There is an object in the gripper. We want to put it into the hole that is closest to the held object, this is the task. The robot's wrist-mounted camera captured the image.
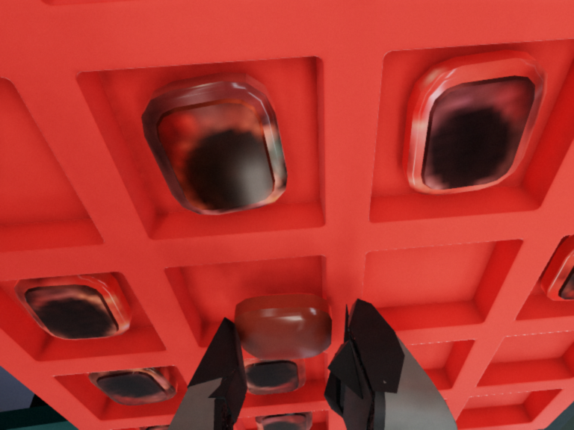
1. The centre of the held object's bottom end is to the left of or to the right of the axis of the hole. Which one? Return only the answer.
Right

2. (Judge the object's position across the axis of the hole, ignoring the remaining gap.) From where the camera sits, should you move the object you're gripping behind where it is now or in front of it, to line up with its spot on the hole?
In front

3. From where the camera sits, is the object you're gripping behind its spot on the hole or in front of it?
Behind
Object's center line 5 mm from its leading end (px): [284, 329]
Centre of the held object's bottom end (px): [284, 316]

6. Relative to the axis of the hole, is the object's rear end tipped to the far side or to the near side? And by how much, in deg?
Far side, 6 degrees

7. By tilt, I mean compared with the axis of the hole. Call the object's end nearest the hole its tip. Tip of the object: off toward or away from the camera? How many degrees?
Toward, 6°
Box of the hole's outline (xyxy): [162, 252, 328, 350]
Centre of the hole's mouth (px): [255, 307]
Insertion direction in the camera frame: [-0.07, -0.69, 0.72]
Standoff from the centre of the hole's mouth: 3 mm
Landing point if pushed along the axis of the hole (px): [283, 309]
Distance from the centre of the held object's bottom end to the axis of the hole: 11 mm
